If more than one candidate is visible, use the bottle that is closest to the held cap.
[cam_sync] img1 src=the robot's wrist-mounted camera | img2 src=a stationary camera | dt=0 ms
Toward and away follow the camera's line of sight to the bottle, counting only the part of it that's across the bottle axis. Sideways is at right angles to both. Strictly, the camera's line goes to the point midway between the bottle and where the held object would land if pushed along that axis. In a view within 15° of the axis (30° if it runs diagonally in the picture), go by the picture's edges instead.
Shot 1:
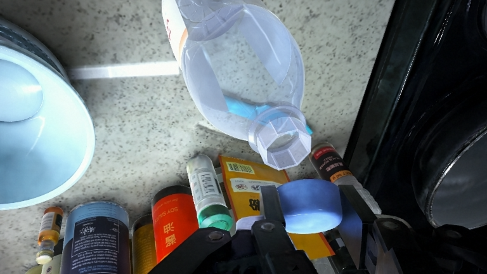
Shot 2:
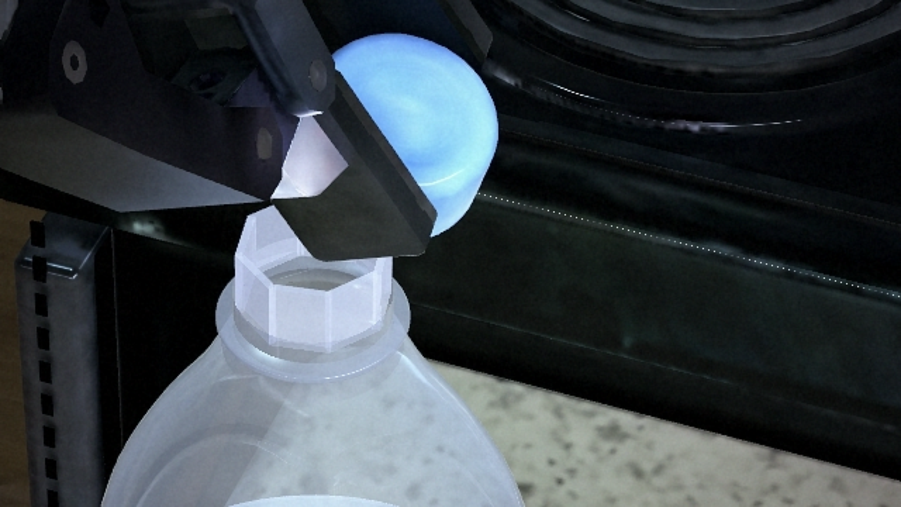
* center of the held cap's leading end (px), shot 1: (305, 193)
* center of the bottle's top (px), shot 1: (287, 150)
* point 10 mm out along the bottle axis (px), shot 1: (295, 163)
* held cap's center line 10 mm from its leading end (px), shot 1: (307, 213)
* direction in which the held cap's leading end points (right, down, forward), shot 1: [-0.01, -0.84, 0.55]
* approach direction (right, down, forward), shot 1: [-0.27, -0.60, 0.75]
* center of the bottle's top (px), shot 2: (314, 244)
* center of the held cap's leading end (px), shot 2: (384, 158)
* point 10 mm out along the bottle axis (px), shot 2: (314, 199)
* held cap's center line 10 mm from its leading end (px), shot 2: (399, 126)
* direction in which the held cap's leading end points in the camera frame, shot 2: [-0.26, 0.49, 0.83]
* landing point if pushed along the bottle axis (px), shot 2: (383, 248)
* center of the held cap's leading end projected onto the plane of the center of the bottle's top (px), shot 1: (290, 166)

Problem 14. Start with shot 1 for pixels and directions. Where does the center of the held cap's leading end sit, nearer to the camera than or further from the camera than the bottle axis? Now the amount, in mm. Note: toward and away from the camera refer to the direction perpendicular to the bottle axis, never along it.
11.2 mm further

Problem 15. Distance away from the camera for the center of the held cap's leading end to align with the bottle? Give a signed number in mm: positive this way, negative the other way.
-11.2

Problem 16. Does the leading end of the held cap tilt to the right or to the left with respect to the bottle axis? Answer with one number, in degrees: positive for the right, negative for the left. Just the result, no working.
20

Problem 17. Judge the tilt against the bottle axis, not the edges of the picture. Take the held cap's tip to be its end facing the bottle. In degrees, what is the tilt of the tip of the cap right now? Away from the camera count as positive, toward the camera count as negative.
-11°

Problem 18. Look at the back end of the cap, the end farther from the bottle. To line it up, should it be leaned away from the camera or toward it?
Toward it
